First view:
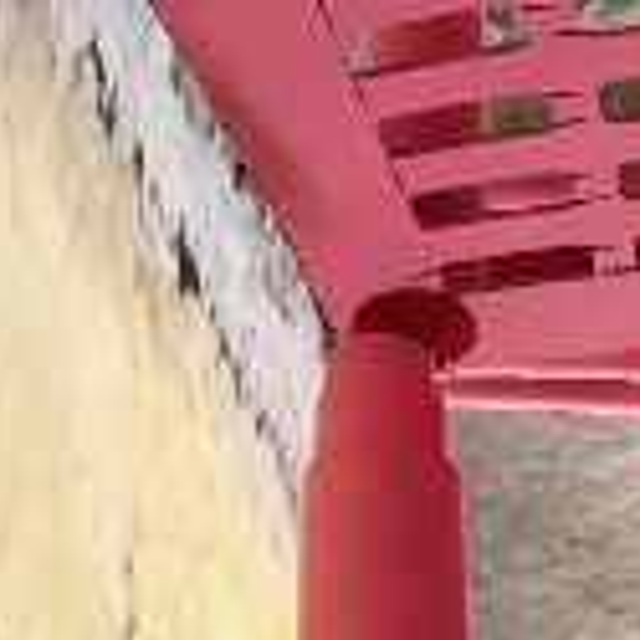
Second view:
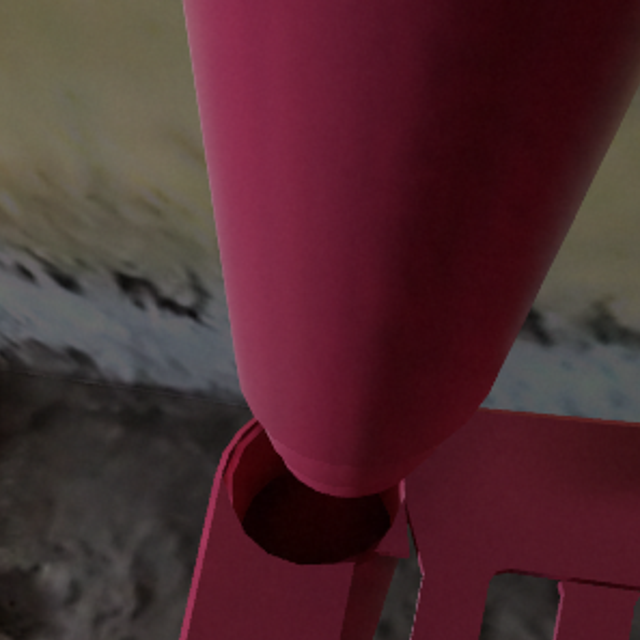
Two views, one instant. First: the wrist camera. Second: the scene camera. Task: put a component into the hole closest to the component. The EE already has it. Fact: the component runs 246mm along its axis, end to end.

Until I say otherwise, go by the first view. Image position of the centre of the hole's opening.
x=413, y=329
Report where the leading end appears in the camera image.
x=378, y=369
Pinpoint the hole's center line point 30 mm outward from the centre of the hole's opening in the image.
x=408, y=471
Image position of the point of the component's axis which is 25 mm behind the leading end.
x=381, y=489
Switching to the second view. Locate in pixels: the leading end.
x=353, y=424
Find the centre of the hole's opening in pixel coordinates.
x=316, y=486
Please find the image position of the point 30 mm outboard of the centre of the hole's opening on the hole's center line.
x=319, y=391
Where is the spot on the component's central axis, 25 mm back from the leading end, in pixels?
x=365, y=343
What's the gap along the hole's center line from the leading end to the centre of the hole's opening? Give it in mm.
10.7 mm
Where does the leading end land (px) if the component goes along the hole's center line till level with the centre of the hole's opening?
x=349, y=456
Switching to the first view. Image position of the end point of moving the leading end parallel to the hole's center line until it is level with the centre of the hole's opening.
x=381, y=321
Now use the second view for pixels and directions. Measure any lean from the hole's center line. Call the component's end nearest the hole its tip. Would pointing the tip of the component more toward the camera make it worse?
No
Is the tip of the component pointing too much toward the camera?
No
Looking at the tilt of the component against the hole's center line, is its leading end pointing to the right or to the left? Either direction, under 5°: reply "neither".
neither
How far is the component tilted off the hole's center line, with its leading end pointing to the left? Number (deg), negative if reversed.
0
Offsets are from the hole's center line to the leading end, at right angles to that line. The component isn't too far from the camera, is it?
Yes, it is.
